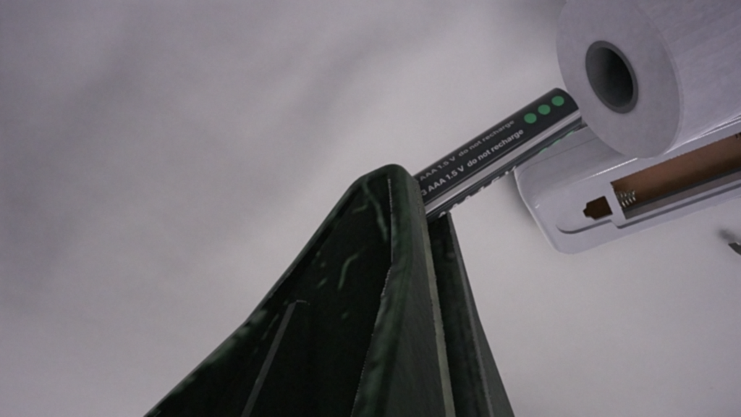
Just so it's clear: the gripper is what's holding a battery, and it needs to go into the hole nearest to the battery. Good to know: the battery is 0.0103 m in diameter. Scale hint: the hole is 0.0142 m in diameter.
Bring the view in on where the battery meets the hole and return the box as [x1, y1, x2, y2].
[371, 0, 741, 370]
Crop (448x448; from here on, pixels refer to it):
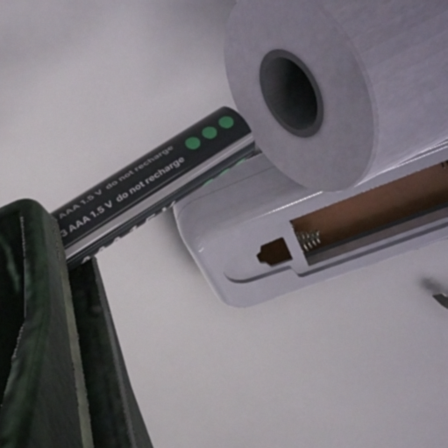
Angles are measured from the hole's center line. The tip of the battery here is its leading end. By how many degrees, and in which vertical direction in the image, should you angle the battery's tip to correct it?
5° down
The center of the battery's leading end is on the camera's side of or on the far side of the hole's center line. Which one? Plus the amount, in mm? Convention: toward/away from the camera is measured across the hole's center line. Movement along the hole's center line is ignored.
Camera's side, 2.2 mm
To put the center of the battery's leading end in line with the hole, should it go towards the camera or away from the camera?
Away
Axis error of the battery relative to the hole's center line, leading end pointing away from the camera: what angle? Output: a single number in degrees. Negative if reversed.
1
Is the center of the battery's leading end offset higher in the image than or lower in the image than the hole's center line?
Lower
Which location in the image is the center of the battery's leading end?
(237, 130)
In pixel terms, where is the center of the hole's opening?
(289, 94)
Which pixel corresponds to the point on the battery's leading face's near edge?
(250, 123)
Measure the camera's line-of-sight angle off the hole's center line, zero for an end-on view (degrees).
59 deg
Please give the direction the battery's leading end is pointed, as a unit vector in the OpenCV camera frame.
[0.84, -0.53, 0.11]
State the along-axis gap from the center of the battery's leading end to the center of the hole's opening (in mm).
13.2 mm
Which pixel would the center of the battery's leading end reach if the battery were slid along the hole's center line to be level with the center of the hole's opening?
(300, 98)
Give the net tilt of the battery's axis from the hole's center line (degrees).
5 deg
